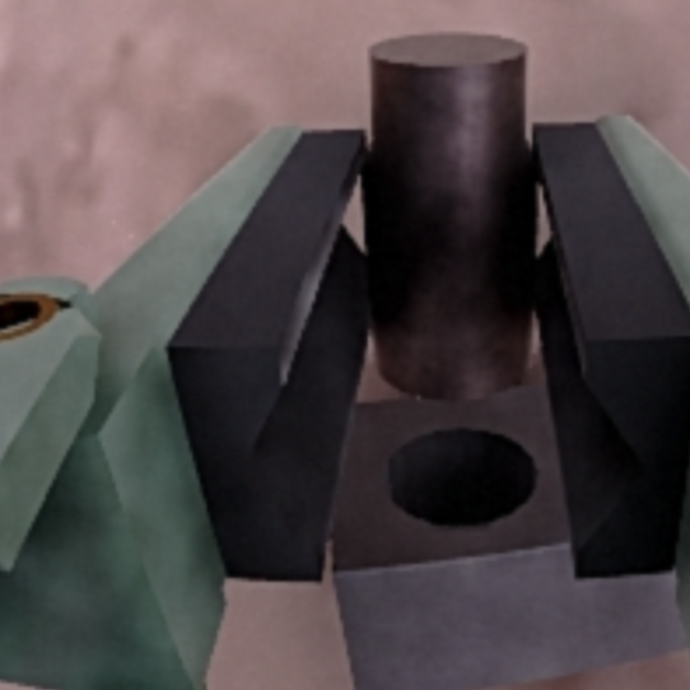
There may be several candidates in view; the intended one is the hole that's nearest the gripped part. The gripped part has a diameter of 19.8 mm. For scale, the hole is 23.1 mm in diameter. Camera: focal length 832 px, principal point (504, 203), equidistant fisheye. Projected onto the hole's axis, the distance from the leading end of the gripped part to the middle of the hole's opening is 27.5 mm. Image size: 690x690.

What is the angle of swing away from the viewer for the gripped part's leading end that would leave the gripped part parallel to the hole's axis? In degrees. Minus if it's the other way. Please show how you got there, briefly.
Leading end at (453, 354)
30 mm back along its center line: (448, 119)
If it were straight, that would be at (447, 118)
The difference has a component of 1.6 px toward the viewer
At about 2.43 px/mm, that's 1.6 / 2.43 = 0.7 mm
Its back end leans asin(0.7 / 30) = 1° that way, so its leading end points away from the viewer
So: -1
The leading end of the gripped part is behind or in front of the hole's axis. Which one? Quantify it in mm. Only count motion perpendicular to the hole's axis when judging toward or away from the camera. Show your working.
Leading end at (453, 354), hole at (460, 474)
Gap along the axis ≈ 27.5 mm
Pushed straight in, it lands at (459, 517)
Its miss has a component of 43.1 px toward the viewer
Scale that way ≈ 4.44 px/mm
Offset = 43.1 / 4.44 = 9.7 mm
So: in front, 9.7 mm
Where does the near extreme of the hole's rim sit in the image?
(462, 526)
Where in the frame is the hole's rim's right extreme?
(537, 470)
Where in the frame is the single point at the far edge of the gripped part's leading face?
(452, 313)
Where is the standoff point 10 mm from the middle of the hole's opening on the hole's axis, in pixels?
(458, 421)
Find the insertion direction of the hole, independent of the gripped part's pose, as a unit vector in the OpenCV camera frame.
[0.00, 0.93, 0.36]
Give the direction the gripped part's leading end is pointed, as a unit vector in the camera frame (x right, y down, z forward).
[-0.01, 0.92, 0.38]
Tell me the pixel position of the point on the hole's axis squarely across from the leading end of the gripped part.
(455, 316)
